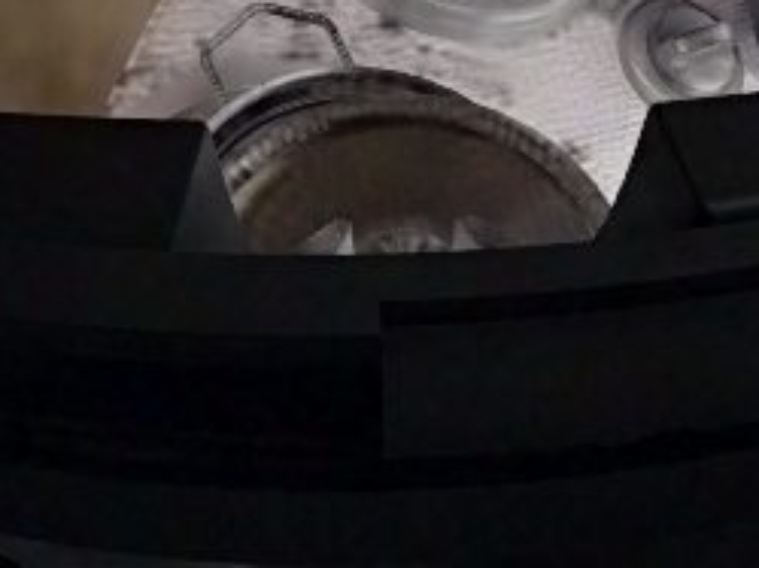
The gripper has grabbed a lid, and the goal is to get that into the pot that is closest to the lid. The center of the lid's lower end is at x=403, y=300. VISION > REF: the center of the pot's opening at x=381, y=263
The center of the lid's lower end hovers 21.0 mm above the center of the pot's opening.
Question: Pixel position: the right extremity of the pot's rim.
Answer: x=577, y=271
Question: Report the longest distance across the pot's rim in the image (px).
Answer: 429
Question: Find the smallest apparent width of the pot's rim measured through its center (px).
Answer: 394
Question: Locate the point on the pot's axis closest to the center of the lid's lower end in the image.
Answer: x=410, y=238
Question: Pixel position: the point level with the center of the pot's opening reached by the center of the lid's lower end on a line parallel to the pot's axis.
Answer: x=373, y=320
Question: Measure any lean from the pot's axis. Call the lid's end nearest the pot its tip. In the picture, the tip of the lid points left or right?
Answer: right
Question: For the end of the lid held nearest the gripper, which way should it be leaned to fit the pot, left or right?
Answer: right
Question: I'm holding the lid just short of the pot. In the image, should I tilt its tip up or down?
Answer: Up
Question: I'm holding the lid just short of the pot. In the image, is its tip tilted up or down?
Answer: Down
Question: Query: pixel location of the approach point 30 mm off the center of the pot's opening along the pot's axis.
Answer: x=424, y=225
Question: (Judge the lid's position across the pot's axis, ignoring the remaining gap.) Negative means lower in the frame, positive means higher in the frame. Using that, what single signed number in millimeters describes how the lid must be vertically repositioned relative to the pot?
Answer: +13.3 mm
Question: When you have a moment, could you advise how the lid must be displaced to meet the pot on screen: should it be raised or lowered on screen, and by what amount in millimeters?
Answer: Raised, 13.3 mm
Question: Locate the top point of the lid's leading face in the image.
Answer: x=400, y=93
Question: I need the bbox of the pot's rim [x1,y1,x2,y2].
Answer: [160, 72, 577, 478]
